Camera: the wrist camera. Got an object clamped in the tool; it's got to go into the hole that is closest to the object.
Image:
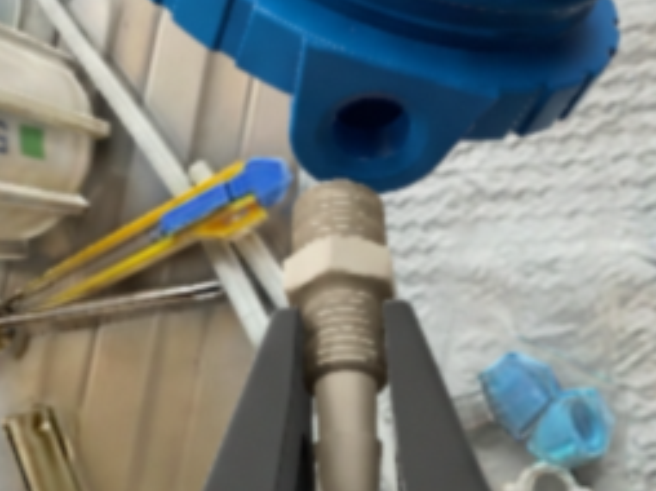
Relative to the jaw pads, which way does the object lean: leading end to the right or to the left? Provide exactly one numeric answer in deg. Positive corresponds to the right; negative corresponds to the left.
0

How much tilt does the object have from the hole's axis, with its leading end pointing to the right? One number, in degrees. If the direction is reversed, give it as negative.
0

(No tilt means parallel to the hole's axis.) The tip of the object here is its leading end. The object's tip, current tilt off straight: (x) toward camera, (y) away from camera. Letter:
x

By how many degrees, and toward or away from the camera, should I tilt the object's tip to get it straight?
5 degrees, away from the camera.

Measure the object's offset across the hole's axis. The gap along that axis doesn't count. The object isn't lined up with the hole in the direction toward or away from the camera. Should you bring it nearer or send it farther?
Farther

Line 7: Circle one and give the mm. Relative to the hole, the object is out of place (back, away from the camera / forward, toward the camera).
Forward, toward the camera, 6 mm

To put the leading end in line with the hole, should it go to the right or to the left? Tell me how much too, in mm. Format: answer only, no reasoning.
right, 6 mm

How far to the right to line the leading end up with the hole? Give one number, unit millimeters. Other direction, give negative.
6
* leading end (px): (338, 208)
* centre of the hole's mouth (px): (371, 136)
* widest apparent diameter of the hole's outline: 102 px
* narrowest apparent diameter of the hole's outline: 78 px
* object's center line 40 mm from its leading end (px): (349, 469)
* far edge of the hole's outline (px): (374, 174)
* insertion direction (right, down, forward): [-0.03, -0.66, 0.75]
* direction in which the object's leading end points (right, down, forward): [-0.03, -0.72, 0.69]
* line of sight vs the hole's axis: 40°
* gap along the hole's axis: 22 mm
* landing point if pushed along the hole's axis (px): (333, 113)
